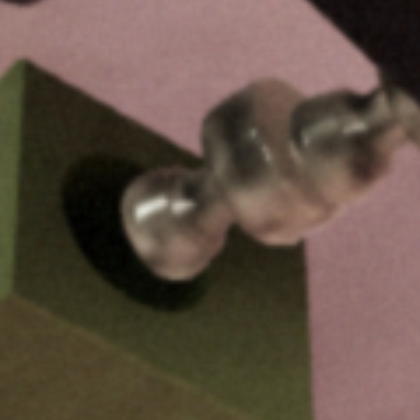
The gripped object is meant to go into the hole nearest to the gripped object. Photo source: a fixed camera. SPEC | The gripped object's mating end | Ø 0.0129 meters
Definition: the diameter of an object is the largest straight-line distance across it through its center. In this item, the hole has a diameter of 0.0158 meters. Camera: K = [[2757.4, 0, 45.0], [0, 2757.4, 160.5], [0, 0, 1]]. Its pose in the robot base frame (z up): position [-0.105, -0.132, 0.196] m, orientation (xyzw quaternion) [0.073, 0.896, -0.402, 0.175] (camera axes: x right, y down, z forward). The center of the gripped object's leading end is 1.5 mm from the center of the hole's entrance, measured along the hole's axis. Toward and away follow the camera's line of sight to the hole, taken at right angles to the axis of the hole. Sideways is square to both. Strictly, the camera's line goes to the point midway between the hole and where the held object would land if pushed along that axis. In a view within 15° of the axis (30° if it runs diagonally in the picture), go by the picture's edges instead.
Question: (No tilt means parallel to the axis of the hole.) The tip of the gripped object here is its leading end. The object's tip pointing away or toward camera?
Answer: toward
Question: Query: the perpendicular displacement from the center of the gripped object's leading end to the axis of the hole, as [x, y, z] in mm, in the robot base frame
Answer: [-0.1, -1.8, 0.1]
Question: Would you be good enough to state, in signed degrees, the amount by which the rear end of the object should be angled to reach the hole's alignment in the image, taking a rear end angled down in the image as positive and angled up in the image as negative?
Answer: -10°
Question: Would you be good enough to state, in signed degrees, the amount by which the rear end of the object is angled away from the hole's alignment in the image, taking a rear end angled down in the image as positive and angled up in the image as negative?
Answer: +10°
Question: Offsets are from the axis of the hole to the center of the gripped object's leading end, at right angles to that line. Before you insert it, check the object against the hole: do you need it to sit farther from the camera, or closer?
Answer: Farther
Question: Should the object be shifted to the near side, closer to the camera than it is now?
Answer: No
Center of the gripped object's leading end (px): (147, 237)
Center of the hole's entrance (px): (136, 231)
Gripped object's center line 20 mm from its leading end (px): (340, 124)
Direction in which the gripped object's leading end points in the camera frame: [-0.74, 0.46, 0.49]
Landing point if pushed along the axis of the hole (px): (136, 247)
